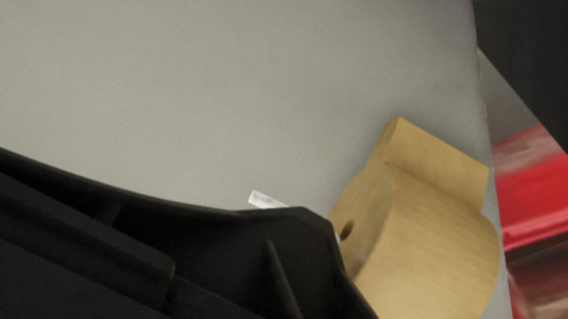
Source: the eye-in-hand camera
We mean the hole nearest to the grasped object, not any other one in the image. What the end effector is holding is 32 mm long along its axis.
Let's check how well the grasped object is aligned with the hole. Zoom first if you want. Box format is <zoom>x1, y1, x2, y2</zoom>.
<zoom>250, 169, 400, 319</zoom>
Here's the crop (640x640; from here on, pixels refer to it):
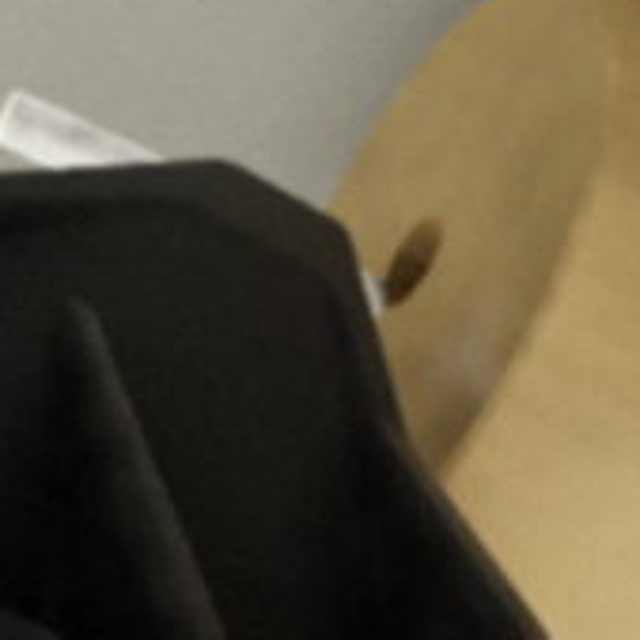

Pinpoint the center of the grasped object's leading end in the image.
(372, 305)

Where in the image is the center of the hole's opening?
(412, 260)

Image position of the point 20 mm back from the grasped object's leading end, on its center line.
(143, 185)

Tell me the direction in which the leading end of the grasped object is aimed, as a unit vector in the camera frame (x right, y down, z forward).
[0.85, 0.47, 0.23]

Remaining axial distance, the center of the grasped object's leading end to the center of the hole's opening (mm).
4.9 mm

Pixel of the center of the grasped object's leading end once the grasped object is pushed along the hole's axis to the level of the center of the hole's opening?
(427, 333)

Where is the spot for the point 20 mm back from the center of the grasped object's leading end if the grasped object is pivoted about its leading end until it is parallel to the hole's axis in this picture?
(138, 187)

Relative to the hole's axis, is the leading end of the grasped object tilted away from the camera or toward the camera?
away

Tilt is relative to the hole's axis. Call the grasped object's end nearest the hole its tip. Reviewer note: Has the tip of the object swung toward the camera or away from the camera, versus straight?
The tip has swung 3° away from the camera.

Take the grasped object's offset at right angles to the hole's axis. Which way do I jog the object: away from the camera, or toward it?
away

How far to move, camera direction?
9.7 mm away from the camera.

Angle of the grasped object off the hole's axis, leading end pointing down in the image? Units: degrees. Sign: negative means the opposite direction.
1

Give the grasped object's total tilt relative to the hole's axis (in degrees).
3
